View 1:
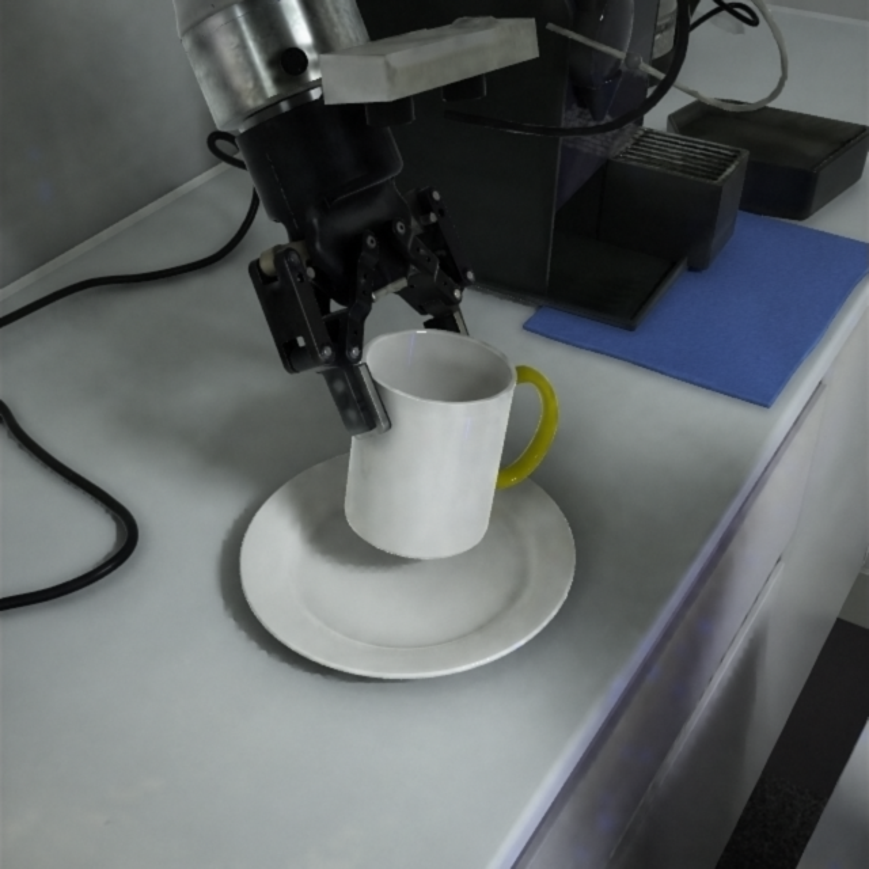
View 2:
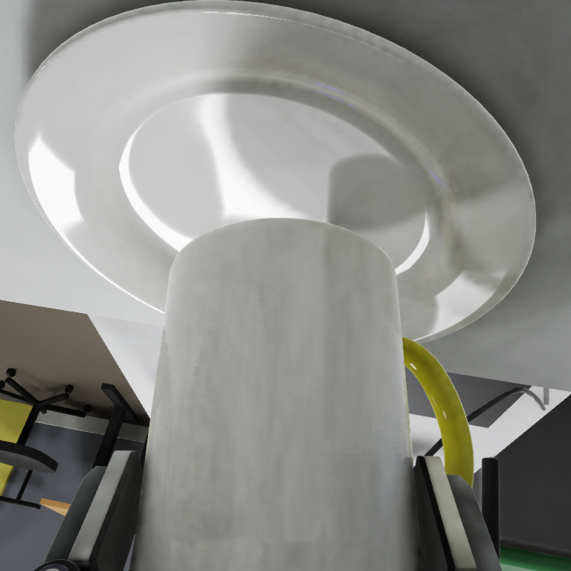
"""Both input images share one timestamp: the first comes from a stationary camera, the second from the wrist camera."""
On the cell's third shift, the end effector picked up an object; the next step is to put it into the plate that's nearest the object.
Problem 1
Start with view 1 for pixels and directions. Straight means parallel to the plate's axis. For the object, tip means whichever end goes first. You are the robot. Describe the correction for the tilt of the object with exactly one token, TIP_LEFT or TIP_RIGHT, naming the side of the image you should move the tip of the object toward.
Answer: TIP_RIGHT
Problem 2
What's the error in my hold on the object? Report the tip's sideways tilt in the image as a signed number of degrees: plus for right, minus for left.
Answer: -8.4°
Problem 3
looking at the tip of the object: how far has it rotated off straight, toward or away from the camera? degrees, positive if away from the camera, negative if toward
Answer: -6.2°
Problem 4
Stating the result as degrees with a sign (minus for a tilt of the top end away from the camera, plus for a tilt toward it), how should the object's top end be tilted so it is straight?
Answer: +6.2°
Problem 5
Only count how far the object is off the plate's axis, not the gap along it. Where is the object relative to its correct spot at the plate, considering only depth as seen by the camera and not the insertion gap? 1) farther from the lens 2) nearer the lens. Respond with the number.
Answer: 1
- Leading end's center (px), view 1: (415, 517)
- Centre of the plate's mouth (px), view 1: (407, 546)
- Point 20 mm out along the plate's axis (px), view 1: (406, 520)
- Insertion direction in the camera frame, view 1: [0.01, 0.79, 0.61]
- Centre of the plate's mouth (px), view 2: (265, 242)
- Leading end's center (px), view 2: (283, 277)
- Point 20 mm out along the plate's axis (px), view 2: (254, 286)
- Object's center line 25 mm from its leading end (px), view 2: (281, 341)
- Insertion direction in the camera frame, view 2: [0.19, -0.84, 0.52]
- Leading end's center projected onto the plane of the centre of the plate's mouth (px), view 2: (290, 245)
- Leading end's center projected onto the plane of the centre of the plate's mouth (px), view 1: (416, 536)
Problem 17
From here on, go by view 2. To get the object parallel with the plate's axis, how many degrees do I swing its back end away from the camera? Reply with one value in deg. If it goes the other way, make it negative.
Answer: -1.8
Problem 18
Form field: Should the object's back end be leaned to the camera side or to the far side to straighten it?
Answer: The back end should be leaned 1.8° to the camera side.
